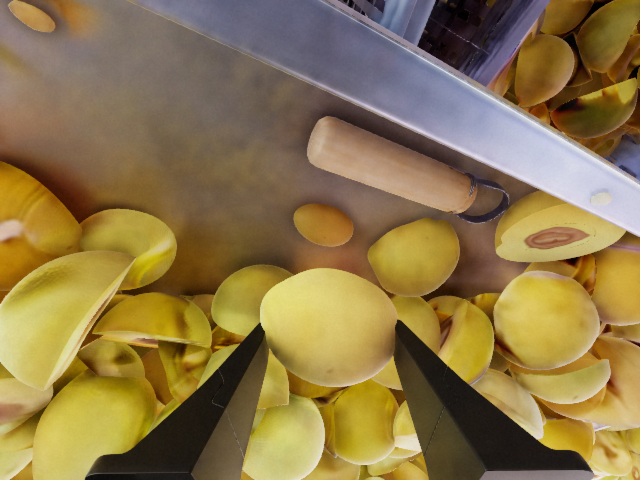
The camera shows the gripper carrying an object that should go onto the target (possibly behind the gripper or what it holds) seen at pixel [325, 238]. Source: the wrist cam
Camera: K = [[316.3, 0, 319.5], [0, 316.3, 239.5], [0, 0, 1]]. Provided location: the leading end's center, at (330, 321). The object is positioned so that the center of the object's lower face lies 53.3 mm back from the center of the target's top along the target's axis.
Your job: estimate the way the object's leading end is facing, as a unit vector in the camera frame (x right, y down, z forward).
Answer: [-0.03, -0.51, 0.86]
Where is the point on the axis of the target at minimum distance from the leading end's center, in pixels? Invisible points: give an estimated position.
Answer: (339, 315)
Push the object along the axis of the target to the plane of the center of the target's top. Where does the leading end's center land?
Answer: (318, 243)
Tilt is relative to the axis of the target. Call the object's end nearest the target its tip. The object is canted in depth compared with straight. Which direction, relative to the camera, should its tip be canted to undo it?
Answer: Toward the camera
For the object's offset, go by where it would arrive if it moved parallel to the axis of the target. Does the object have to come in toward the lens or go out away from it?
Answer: in
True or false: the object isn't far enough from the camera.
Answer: False
